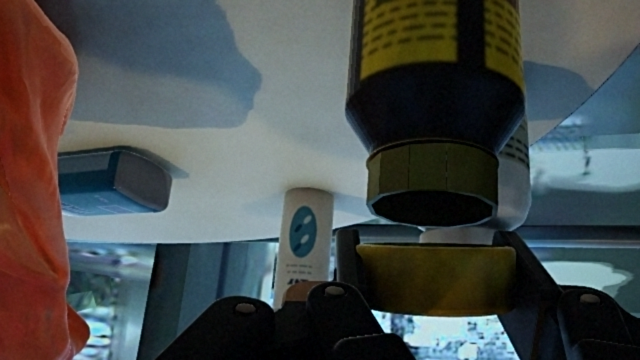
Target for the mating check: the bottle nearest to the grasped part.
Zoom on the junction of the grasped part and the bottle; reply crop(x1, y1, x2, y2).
crop(250, 80, 530, 360)
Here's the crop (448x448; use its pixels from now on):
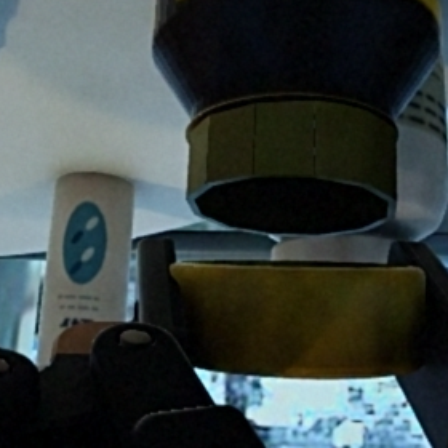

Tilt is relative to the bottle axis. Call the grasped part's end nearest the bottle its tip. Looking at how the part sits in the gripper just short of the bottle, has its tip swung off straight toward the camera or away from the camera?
Its tip has swung 16° toward the camera.

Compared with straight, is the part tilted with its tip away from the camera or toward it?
It's tilted with its tip toward the camera.

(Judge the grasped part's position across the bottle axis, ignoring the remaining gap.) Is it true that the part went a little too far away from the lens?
No

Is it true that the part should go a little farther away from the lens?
Yes
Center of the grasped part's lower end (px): [292, 262]
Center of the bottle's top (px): [290, 209]
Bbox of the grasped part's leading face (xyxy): [166, 257, 425, 268]
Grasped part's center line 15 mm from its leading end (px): [291, 353]
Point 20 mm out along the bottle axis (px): [288, 324]
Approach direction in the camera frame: [0.08, -0.94, 0.34]
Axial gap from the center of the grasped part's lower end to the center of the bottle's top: 10 mm
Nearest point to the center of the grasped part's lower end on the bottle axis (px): [289, 267]
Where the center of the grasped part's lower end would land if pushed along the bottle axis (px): [293, 203]
